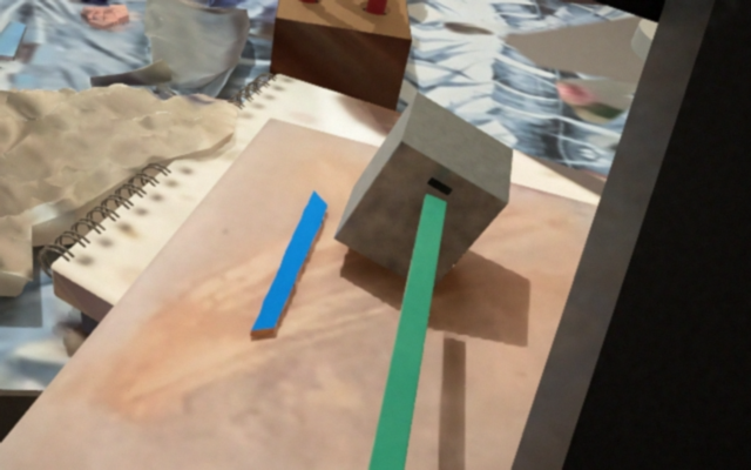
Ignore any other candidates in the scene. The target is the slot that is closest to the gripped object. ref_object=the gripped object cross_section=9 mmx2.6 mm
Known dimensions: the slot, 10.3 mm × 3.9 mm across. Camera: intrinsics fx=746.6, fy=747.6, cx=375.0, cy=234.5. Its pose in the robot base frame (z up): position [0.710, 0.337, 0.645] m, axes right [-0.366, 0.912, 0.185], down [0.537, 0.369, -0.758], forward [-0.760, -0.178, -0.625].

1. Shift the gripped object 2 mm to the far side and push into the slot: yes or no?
No. That move goes the wrong way. Swing the gripped object's rear end 12° to the far side, pivoting on its leading end. Twist it 11° clockwise, as seen from its rear end. Move the gripped object 2 mm to the near side. Then guide it straight in.
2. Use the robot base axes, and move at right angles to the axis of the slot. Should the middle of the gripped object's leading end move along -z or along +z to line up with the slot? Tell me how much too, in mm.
2 mm +z
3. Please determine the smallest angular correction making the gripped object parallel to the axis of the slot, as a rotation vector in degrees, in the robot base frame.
[-2, 12, 0]
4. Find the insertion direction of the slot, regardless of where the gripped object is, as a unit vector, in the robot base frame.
[-0.98, -0.19, 0.00]
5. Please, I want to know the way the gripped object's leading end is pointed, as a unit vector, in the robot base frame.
[-0.96, -0.19, -0.21]
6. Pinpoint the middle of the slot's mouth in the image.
(439, 186)
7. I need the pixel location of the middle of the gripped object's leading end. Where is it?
(435, 199)
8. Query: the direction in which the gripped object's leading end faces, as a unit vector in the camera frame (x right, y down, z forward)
[0.14, -0.43, 0.89]
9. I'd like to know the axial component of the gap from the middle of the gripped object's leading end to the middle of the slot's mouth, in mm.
6
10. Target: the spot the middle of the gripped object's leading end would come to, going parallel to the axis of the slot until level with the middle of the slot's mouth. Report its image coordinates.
(437, 191)
